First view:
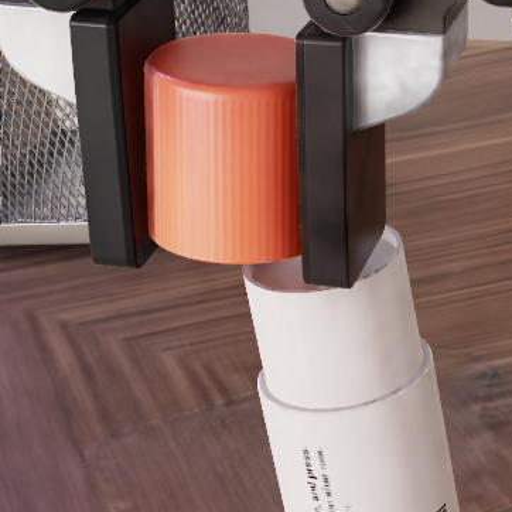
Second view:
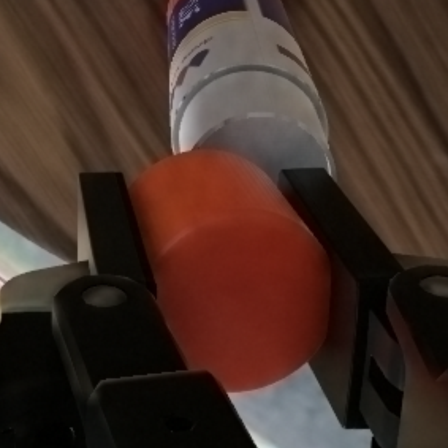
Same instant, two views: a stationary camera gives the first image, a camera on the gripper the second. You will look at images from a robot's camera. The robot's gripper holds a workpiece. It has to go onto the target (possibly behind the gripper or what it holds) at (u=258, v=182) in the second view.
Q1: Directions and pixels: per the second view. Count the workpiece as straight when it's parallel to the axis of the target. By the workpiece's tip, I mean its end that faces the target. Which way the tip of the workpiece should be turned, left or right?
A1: It should be turned to the right.
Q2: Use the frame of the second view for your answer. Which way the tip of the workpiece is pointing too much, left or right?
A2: It points too much to the left.
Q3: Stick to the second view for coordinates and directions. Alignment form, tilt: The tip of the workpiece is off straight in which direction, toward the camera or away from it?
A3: The tip is off straight by 3° away from the camera.
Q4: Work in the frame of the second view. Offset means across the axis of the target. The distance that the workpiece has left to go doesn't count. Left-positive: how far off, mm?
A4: 10.0 mm
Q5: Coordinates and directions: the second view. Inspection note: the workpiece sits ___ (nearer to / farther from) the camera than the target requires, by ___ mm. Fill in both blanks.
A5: Farther from, 3.5 mm
